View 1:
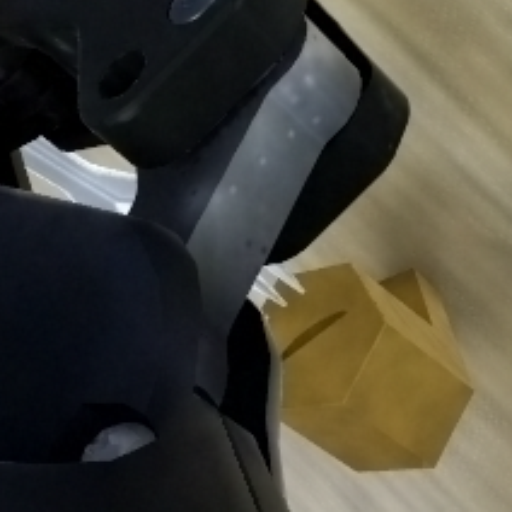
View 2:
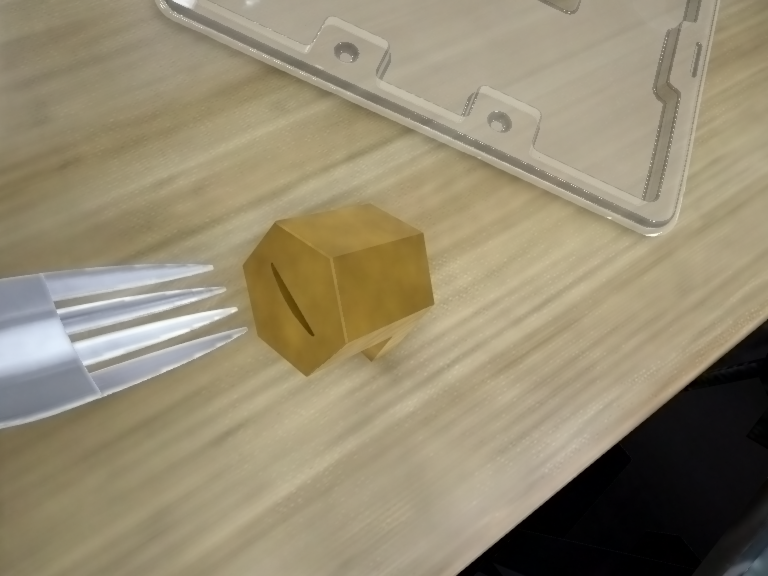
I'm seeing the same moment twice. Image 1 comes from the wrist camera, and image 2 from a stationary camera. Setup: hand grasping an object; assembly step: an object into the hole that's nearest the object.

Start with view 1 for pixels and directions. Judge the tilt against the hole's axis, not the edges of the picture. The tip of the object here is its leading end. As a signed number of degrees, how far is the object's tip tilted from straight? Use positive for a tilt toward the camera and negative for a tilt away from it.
-4°
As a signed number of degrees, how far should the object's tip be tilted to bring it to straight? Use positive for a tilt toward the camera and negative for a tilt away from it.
+4°
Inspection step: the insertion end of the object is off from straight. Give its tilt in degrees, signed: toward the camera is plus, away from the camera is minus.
-4°
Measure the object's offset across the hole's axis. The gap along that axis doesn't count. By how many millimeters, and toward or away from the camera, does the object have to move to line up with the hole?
8.0 mm away from the camera.
